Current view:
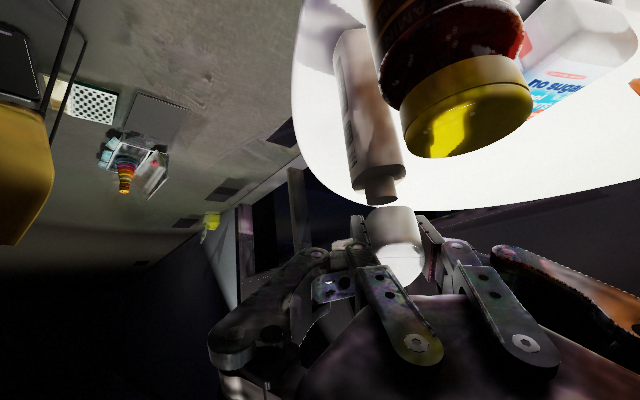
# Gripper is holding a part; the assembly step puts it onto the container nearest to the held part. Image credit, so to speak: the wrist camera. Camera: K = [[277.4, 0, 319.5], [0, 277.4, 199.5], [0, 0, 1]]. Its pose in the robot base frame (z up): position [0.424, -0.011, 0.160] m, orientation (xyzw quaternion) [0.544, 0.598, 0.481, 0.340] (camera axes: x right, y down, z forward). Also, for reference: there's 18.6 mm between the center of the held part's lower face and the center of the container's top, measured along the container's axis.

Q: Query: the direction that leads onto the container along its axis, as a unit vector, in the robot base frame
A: [0.00, 0.00, -1.00]

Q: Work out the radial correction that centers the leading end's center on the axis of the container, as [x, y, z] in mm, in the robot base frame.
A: [-1.9, -0.5, 0.0]

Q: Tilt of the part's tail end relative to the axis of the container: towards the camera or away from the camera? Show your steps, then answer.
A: If it were straight, the part would be seen about 81° from end-on
It's seen about 53° from end-on
Its tail end leans 81 - 53 = 28° towards the camera, so its leading end points away from the camera
Final answer: Towards

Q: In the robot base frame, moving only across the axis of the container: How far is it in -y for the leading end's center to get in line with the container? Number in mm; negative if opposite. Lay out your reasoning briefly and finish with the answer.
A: Move right ≈ 0.4 mm, along [-0.43, 0.90, 0.00]
Move away from the camera ≈ -1.9 mm, along [0.90, 0.43, 0.00]
y: 0.4 × 0.9 + -1.9 × 0.43 = -0.5 mm
Final answer: +0.5

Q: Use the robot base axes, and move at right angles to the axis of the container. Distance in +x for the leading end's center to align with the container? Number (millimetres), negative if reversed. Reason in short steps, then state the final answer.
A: Move right ≈ 0.4 mm, along [-0.43, 0.90, 0.00]
Move away from the camera ≈ -1.9 mm, along [0.90, 0.43, 0.00]
x: 0.4 × -0.43 + -1.9 × 0.9 = -1.9 mm
Final answer: -1.9

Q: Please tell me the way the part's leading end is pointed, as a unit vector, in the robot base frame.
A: [0.42, 0.19, -0.89]
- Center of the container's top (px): (382,201)
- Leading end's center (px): (388,232)
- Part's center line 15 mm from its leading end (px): (392,255)
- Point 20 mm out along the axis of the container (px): (389,234)
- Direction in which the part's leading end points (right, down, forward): [0.01, -0.71, 0.70]
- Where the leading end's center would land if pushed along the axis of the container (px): (382,202)
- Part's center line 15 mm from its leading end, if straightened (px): (393,259)
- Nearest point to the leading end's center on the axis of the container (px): (388,232)
